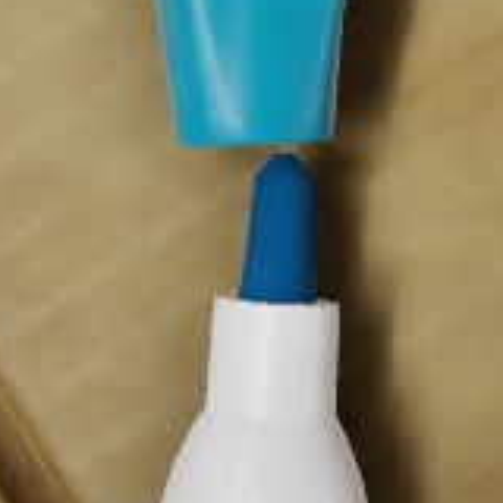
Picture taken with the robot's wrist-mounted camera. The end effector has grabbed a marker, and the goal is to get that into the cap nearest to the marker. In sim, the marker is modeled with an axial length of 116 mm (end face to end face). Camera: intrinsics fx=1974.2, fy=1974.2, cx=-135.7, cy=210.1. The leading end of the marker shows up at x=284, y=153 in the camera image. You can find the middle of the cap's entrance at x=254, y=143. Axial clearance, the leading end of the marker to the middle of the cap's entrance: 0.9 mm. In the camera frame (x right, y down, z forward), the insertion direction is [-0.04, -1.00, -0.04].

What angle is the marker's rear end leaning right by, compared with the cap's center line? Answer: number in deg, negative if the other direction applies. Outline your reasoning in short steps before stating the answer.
Leading end at x=284, y=153
20 mm back along its center line: x=271, y=397
If it were straight, that would be at x=293, y=397
The difference has a component of 22.0 px left
At about 12.47 px/mm, that's 22.0 / 12.47 = 1.8 mm
Its rear end leans asin(1.8 / 20) = 5° that way, so its leading end points right
So: -5

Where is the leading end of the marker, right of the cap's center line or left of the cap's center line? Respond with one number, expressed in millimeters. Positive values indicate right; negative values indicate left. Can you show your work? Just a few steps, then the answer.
Leading end at x=284, y=153, cap at x=254, y=143
Gap along the axis ≈ 0.9 mm
Pushed straight in, it lands at x=284, y=142
Its miss has a component of 29.9 px right
Scale that way ≈ 12.57 px/mm
Offset = 29.9 / 12.57 = 2.4 mm
So: 2.4

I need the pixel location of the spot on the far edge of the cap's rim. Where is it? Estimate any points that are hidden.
x=254, y=142

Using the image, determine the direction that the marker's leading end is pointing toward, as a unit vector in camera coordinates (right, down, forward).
[0.05, -1.00, -0.05]

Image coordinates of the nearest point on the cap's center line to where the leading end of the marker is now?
x=254, y=155
